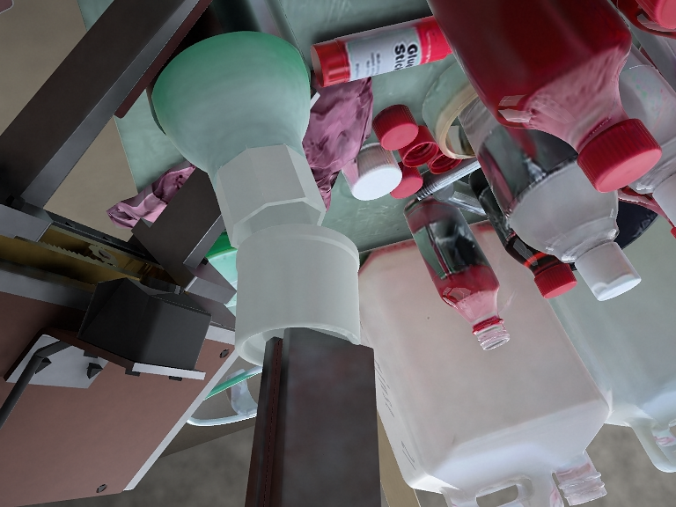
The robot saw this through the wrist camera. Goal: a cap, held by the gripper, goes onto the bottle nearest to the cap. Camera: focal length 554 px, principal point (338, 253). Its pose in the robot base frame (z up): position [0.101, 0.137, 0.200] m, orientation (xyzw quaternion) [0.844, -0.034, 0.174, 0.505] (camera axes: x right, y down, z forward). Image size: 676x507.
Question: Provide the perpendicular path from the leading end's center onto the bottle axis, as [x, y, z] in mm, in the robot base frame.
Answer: [-3.2, 3.8, 0.0]
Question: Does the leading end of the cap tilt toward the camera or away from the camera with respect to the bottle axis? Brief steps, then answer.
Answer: Leading end at (298, 254)
10 mm back along its center line: (298, 288)
If it were straight, that would be at (310, 288)
The difference has a component of 1.5 px toward the camera
At about 1.59 px/mm, that's 1.5 / 1.59 = 0.9 mm
Its rear end leans asin(0.9 / 10) = 5° that way, so its leading end points away from the camera
=> Away
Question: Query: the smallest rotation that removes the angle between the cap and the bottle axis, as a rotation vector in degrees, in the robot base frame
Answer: [2, 17, 0]
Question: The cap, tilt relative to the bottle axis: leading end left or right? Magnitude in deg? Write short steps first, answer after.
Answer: Leading end at (298, 254)
10 mm back along its center line: (298, 288)
If it were straight, that would be at (310, 288)
The difference has a component of 11.5 px left
At about 4.04 px/mm, that's 11.5 / 4.04 = 2.8 mm
Its rear end leans asin(2.8 / 10) = 16° that way, so its leading end points right
=> Right, 16°
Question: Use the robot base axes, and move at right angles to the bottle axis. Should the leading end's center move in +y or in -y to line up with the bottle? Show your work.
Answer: Move right ≈ -2.3 mm, along [0.98, 0.21, 0.00]
Move away from the camera ≈ -4.3 mm, along [0.21, -0.98, 0.00]
y: -2.3 × 0.21 + -4.3 × -0.98 = 3.7 mm
=> +y
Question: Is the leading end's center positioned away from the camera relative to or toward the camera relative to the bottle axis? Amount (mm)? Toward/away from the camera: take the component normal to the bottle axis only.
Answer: Away, 4.3 mm
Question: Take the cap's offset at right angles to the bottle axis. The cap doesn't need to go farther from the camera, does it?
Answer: No, it doesn't.
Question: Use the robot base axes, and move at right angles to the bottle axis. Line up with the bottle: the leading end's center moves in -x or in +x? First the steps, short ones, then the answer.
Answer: Move right ≈ -2.3 mm, along [0.98, 0.21, 0.00]
Move away from the camera ≈ -4.3 mm, along [0.21, -0.98, 0.00]
x: -2.3 × 0.98 + -4.3 × 0.21 = -3.2 mm
=> -x
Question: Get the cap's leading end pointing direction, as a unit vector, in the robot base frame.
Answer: [0.30, -0.04, -0.95]
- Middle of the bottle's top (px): (279, 228)
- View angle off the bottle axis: 60°
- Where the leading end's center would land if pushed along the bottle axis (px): (290, 233)
